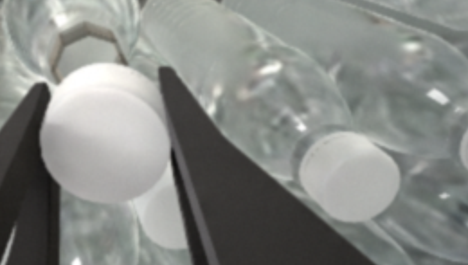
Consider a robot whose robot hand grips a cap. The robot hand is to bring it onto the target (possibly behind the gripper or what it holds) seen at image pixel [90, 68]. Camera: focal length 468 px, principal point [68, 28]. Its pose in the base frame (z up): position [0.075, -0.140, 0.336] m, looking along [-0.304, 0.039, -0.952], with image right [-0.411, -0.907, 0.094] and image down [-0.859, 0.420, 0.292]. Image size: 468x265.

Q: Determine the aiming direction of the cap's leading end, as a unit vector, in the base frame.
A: [-0.11, -0.20, -0.97]
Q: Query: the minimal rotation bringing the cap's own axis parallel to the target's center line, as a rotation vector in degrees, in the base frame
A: [11, -6, 0]
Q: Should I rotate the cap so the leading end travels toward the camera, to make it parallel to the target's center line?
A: yes
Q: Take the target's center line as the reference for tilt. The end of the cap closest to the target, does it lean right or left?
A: It leans right.
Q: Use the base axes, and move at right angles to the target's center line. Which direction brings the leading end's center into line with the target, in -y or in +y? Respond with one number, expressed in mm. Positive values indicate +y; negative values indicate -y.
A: -0.4
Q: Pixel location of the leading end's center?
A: [107, 118]
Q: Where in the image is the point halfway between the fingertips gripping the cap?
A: [105, 91]
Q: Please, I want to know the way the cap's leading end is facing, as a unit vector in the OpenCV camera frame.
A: [0.13, -0.27, 0.95]
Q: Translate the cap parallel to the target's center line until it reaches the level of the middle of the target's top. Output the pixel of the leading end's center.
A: [91, 73]
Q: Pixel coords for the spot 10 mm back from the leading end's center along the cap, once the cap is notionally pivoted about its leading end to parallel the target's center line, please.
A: [115, 139]
